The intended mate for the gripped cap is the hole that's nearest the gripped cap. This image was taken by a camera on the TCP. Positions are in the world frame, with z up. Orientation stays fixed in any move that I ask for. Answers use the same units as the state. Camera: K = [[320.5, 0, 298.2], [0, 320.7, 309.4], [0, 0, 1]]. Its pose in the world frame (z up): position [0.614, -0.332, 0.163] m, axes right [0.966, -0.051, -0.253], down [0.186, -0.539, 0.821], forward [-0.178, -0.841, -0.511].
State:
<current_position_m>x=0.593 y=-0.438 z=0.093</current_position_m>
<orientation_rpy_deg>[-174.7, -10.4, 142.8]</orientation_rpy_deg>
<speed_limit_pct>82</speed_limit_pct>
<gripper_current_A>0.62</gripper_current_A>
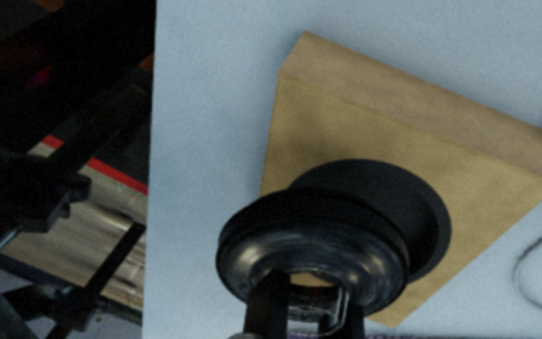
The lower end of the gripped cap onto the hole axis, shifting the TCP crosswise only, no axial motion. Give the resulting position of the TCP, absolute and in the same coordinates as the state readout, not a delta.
x=0.609 y=-0.459 z=0.093
